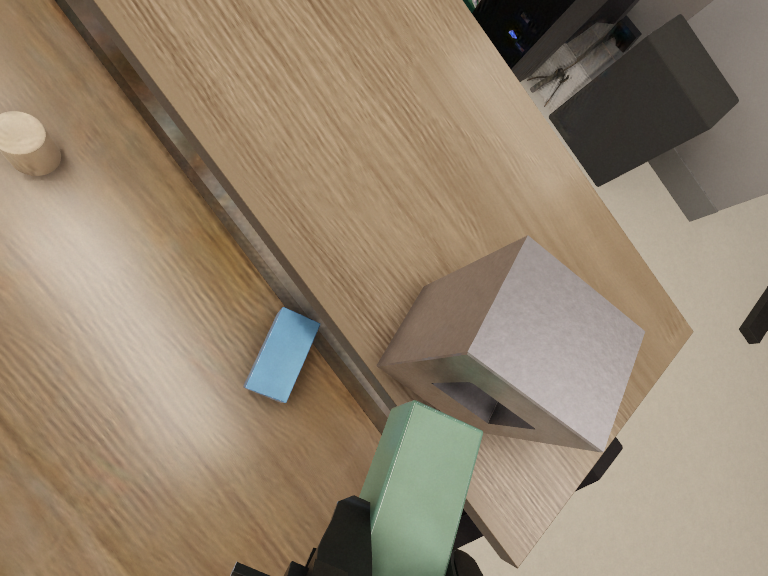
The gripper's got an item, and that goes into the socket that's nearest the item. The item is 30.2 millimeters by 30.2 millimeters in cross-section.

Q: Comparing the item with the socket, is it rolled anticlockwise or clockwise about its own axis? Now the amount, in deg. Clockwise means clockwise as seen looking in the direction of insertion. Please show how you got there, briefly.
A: Across its leading end, its midline runs from (402, 403) to (468, 432)
Matched to the socket, that would run from (404, 402) to (465, 433)
So it's rolled about 8° anticlockwise
Answer: anticlockwise, 8°
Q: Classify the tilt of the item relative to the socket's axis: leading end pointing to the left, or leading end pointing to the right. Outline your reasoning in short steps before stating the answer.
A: Leading end at (435, 418)
50 mm back along its center line: (392, 552)
If it were straight, that would be at (372, 541)
The difference has a component of 23.9 px to the right
At about 2.9 px/mm, that's 23.9 / 2.9 = 8.2 mm
Its rear end leans asin(8.2 / 50) = 9° that way, so its leading end points to the left
Answer: left
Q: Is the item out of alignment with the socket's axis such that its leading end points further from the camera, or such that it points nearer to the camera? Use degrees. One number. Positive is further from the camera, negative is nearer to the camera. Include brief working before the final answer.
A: If it were straight, the item would be seen about 79° from end-on
It's seen about 78° from end-on
Its rear end leans 79 - 78 = 1° nearer to the camera, so its leading end points further from the camera
Answer: 1
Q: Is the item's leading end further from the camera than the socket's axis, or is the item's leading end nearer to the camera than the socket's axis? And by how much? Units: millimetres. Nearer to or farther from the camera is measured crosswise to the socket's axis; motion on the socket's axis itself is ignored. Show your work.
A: Leading end at (435, 418), socket at (480, 404)
Gap along the axis ≈ 13.1 mm
Pushed straight in, it lands at (449, 389)
Its miss has a component of 1.4 px further from the camera
Scale that way ≈ 0.63 px/mm
Offset = 1.4 / 0.63 = 2.2 mm
Answer: further, 2.2 mm
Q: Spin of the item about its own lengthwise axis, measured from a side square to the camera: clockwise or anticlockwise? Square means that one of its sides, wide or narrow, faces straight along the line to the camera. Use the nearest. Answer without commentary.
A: clockwise
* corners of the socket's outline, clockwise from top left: (430, 382), (470, 381), (537, 429), (488, 423)
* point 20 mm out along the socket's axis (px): (458, 450)
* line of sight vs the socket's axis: 75°
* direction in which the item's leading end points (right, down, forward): [0.35, -0.83, 0.43]
